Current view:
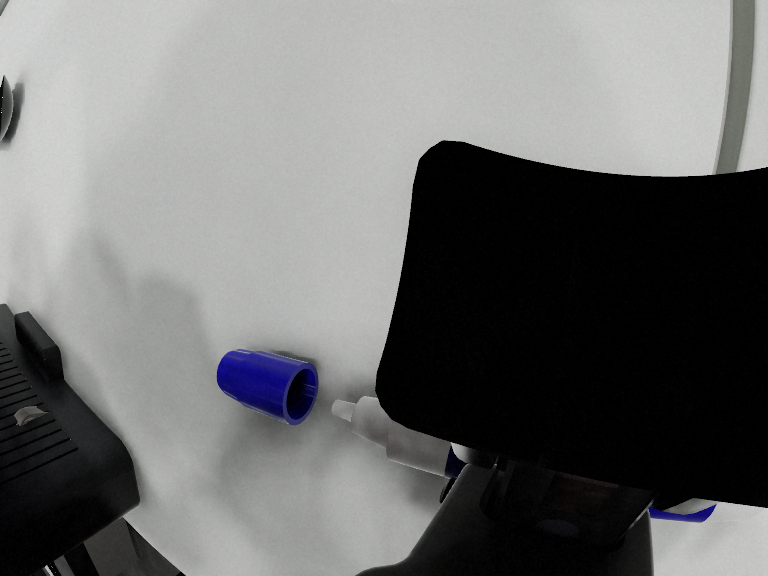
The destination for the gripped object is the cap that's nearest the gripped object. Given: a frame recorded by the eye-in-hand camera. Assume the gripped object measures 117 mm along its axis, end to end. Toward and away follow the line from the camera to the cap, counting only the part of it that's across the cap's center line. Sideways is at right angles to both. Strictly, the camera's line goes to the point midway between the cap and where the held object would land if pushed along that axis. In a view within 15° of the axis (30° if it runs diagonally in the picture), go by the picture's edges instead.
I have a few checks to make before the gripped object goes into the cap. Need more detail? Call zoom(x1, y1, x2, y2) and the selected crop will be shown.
zoom(240, 260, 470, 490)
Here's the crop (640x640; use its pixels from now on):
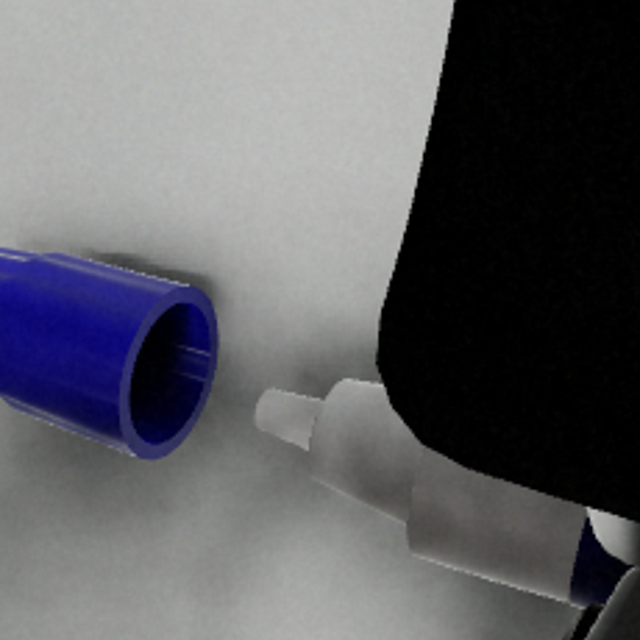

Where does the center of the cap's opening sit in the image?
(171, 373)

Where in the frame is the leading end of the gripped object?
(265, 408)

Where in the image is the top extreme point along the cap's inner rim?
(192, 303)

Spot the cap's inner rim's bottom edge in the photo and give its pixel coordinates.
(150, 444)

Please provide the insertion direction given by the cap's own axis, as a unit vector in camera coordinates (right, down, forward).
[-0.92, -0.14, 0.36]

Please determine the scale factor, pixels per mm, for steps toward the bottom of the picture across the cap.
9.8

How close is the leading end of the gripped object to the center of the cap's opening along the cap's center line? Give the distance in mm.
11.7 mm

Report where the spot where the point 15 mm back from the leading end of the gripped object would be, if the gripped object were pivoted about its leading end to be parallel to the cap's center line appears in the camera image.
(412, 449)

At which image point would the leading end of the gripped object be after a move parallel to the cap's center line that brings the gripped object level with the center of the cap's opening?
(161, 376)

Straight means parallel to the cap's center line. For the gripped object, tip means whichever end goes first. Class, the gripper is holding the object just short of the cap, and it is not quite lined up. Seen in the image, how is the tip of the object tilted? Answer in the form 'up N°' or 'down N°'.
up 2°
